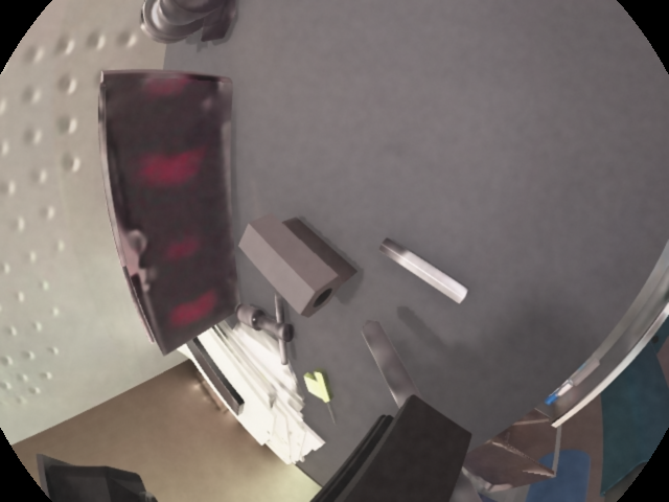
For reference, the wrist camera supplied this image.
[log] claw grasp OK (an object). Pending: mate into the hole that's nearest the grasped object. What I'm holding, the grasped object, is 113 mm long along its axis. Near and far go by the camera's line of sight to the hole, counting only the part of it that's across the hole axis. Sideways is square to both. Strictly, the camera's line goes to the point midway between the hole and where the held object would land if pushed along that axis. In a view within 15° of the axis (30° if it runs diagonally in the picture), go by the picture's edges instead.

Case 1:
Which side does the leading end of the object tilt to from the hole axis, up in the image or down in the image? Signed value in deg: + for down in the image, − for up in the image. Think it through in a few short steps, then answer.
Leading end at x=367, y=320
50 mm back along its center line: x=431, y=441
If it were straight, that would be at x=461, y=404
The difference has a component of 44.8 px down in the image
At about 2.94 px/mm, that's 44.8 / 2.94 = 15.2 mm
Its back end leans asin(15.2 / 50) = 18° that way, so its leading end points up in the image
Answer: -18

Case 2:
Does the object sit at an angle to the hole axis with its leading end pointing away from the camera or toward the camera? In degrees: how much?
away, 22°

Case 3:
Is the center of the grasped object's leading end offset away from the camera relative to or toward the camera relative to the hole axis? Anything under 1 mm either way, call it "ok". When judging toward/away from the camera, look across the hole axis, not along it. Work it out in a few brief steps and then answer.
Leading end at x=367, y=320, hole at x=322, y=298
Gap along the axis ≈ 21.4 mm
Pushed straight in, it lands at x=327, y=283
Its miss has a component of 6.3 px toward the camera
Scale that way ≈ 0.7 px/mm
Offset = 6.3 / 0.7 = 9.0 mm
Answer: toward

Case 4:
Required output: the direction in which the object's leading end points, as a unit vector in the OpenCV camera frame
[-0.35, -0.64, 0.69]

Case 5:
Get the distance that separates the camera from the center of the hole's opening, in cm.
11.3 cm

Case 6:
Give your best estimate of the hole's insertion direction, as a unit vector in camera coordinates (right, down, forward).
[-0.70, -0.62, 0.36]
